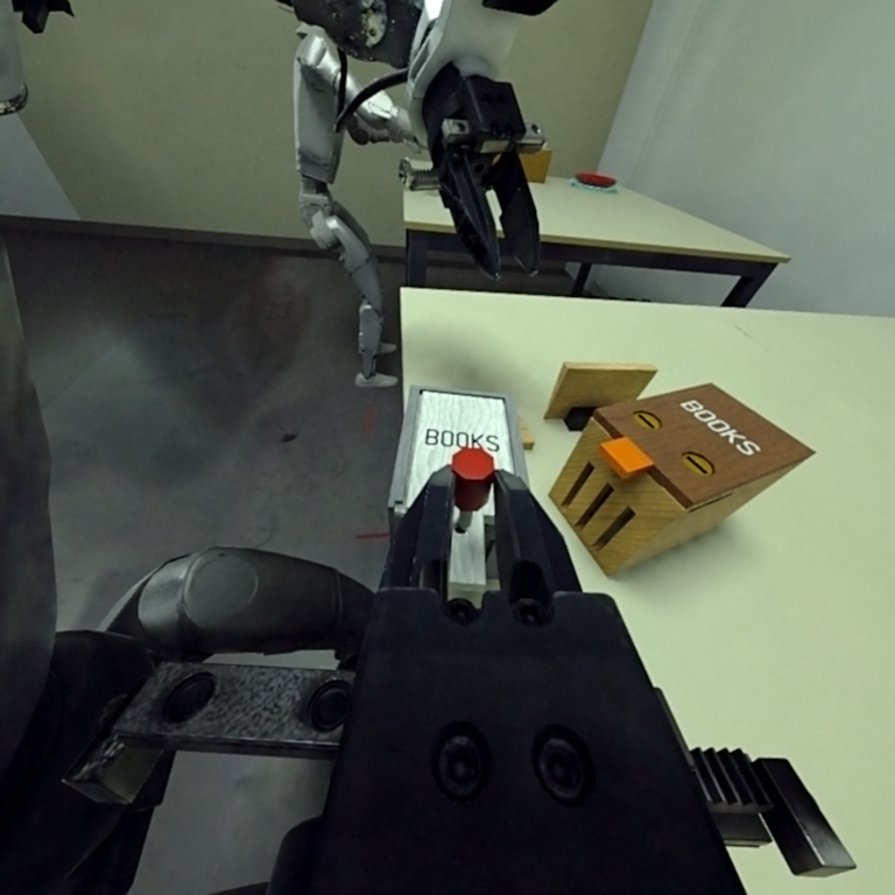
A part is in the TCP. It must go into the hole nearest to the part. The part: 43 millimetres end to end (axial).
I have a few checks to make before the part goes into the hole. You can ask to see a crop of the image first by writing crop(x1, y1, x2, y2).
crop(400, 470, 520, 590)
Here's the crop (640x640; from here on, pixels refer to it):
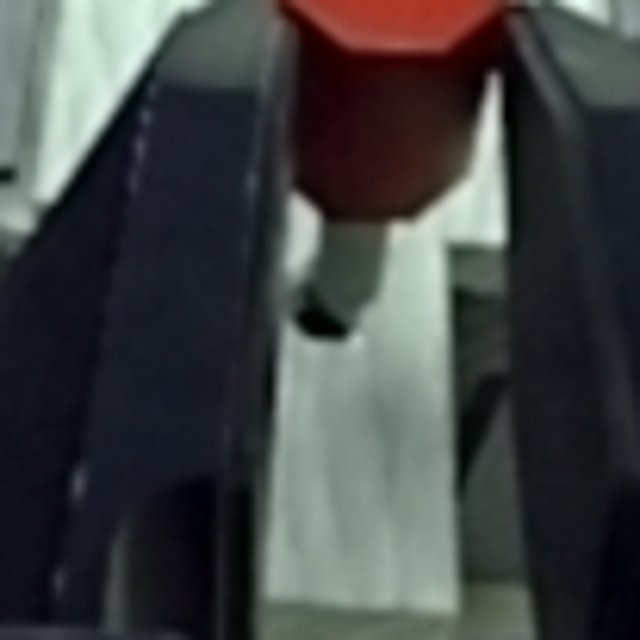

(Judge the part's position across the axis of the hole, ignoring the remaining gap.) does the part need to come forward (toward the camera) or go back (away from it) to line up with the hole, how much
back, 7 mm

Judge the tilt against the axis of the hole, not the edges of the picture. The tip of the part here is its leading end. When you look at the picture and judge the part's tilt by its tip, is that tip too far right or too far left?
The tip is too far right.

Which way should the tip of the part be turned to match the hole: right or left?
Left
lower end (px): (344,303)
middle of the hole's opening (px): (328,302)
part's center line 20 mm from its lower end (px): (363,163)
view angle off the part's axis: 31°
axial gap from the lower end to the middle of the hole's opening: 12 mm
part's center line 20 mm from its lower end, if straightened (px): (381,168)
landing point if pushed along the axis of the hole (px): (325,372)
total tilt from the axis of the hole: 4°
